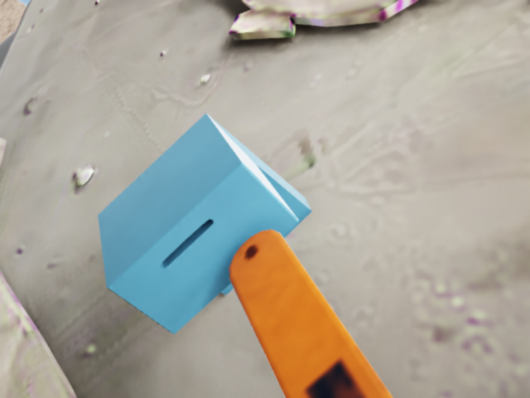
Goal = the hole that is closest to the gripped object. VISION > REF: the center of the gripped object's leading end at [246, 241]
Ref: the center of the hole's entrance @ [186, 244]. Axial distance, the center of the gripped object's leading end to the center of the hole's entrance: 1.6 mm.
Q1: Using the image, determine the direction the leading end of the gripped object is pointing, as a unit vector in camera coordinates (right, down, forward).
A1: [-0.31, -0.44, 0.85]
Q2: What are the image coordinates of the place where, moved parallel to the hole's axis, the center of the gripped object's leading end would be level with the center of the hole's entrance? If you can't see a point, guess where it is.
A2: [244, 238]
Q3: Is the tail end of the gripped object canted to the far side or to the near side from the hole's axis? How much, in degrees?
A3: 1° to the far side
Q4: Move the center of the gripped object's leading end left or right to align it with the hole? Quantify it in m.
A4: 0.012 m left
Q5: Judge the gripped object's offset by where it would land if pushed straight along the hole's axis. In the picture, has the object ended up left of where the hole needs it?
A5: No
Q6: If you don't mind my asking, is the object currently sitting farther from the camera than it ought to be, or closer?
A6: farther
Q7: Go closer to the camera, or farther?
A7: Closer.
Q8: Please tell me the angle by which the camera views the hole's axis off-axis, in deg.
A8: 32
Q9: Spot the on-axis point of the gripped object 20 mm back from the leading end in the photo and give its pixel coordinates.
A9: [275, 293]
